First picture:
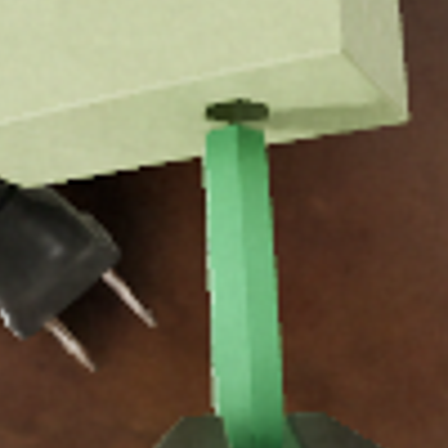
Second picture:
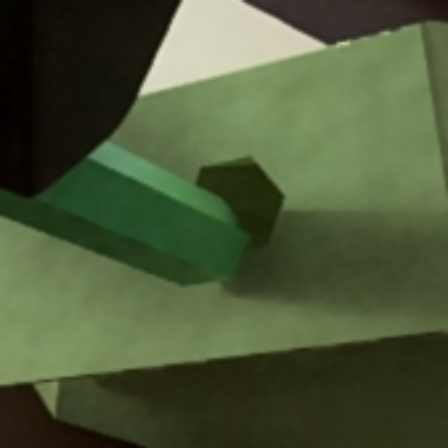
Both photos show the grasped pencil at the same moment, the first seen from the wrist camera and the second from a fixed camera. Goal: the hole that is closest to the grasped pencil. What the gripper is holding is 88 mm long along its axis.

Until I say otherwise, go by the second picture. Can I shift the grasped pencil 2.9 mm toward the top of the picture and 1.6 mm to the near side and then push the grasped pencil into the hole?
Not yet. Swing the grasped pencil's tail end 12° toward the bottom of the picture and 6° to the far side, pivoting on its leading end. Then make that move, and slide it straight in.
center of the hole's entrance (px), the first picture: [237, 111]
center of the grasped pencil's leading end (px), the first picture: [233, 140]
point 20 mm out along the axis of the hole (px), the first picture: [243, 283]
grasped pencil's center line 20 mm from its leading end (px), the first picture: [242, 296]
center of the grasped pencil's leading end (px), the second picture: [203, 243]
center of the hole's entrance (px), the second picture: [233, 205]
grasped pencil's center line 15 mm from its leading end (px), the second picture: [129, 210]
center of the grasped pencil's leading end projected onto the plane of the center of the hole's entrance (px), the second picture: [217, 242]
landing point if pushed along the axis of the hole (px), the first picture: [232, 121]
